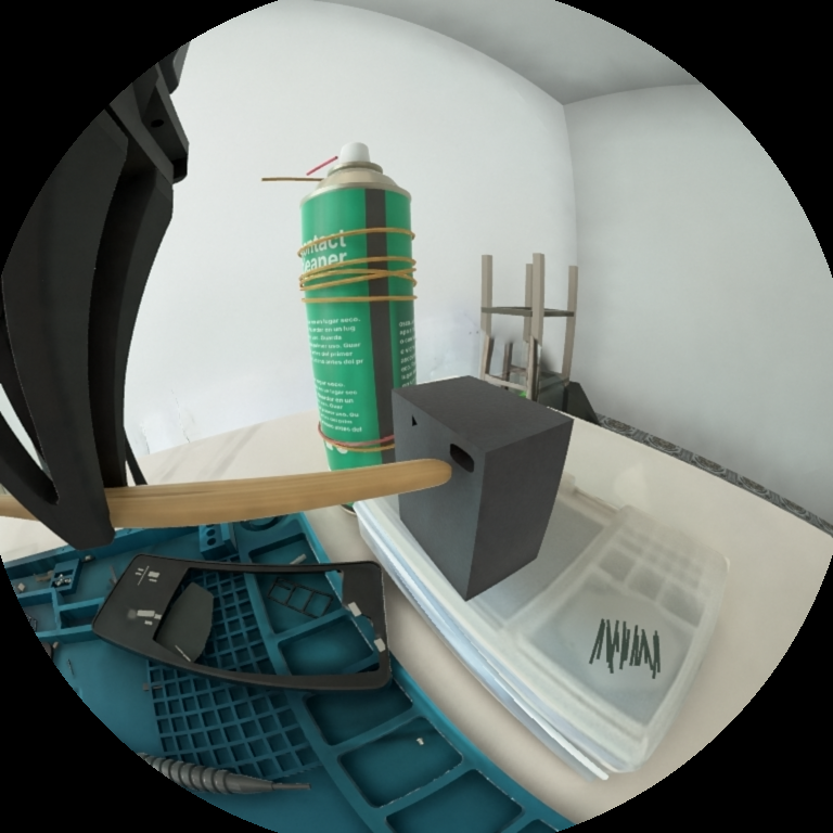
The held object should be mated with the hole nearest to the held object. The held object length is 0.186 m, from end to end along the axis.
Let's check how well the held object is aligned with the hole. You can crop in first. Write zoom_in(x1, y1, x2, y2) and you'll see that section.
zoom_in(300, 390, 520, 610)
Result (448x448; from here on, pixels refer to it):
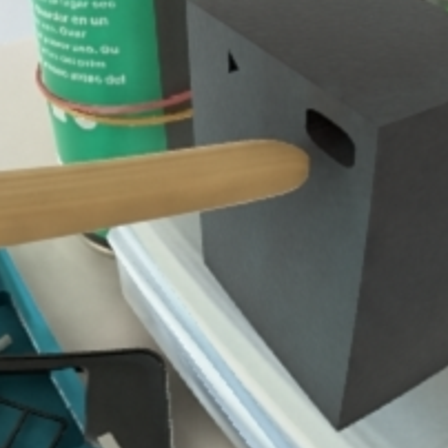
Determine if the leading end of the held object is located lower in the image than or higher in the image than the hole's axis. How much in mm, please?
1.7 mm lower
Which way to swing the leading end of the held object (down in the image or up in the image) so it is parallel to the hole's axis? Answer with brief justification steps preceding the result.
Leading end at (303, 159)
30 mm back along its center line: (82, 195)
If it were straight, that would be at (87, 228)
The difference has a component of 32.4 px up in the image
At about 8.59 px/mm, that's 32.4 / 8.59 = 3.8 mm
Its tail end leans asin(3.8 / 30) = 7° that way, so its leading end points down in the image
Answer: up
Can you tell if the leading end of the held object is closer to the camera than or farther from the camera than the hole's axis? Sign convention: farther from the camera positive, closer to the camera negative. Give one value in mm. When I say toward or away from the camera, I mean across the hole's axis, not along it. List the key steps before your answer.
Leading end at (303, 159), hole at (329, 137)
Gap along the axis ≈ 3.1 mm
Pushed straight in, it lands at (322, 152)
Its miss has a component of 11.2 px farther from the camera
Scale that way ≈ 3.8 px/mm
Offset = 11.2 / 3.8 = 2.9 mm
Answer: 2.9
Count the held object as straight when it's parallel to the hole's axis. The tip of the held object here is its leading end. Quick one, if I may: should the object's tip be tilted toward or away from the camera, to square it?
Toward
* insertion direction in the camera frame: [0.88, -0.21, 0.43]
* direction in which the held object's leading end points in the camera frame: [0.89, -0.07, 0.46]
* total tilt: 8 deg
